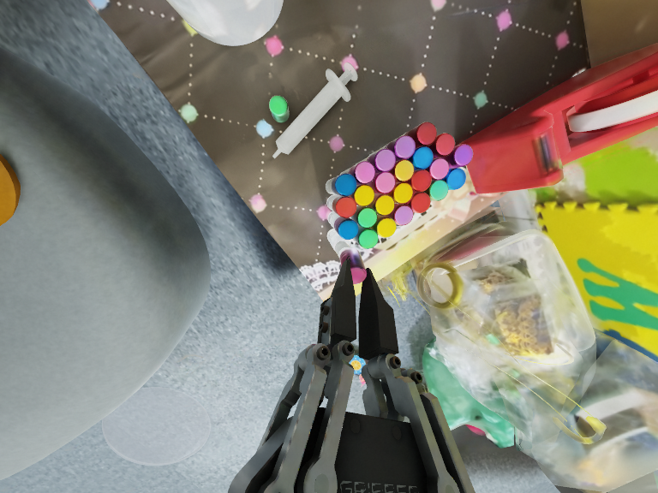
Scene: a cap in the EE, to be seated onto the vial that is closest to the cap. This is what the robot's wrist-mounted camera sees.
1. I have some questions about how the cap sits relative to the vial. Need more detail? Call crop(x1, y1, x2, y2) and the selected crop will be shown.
crop(300, 200, 400, 300)
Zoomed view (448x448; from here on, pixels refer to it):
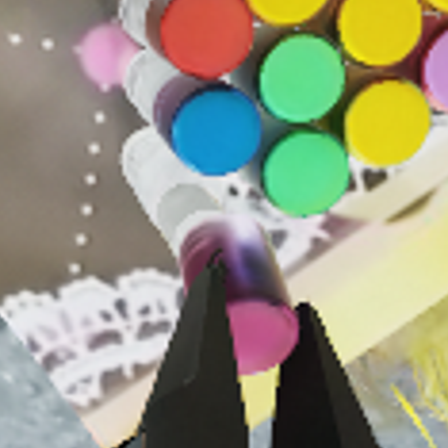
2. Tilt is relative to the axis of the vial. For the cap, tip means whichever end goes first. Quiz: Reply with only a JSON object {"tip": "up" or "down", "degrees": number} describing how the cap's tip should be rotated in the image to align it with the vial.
{"tip": "down", "degrees": 19}
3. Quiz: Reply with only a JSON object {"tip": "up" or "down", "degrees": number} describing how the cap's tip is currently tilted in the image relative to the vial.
{"tip": "up", "degrees": 19}
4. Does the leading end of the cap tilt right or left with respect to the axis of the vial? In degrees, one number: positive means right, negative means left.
+2
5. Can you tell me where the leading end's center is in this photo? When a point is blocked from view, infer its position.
(224, 252)
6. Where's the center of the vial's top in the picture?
(207, 242)
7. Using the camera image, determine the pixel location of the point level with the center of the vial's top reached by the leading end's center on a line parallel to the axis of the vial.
(218, 244)
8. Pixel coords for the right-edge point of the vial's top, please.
(241, 241)
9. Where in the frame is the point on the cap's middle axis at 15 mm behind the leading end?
(239, 305)
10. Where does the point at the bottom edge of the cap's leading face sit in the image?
(221, 289)
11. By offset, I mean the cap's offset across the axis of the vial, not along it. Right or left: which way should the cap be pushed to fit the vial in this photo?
It should be pushed to the left.
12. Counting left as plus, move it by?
2 mm
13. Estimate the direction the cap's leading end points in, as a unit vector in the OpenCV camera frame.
[-0.08, -0.55, 0.83]
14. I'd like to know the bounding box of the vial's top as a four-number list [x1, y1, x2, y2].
[173, 209, 240, 275]
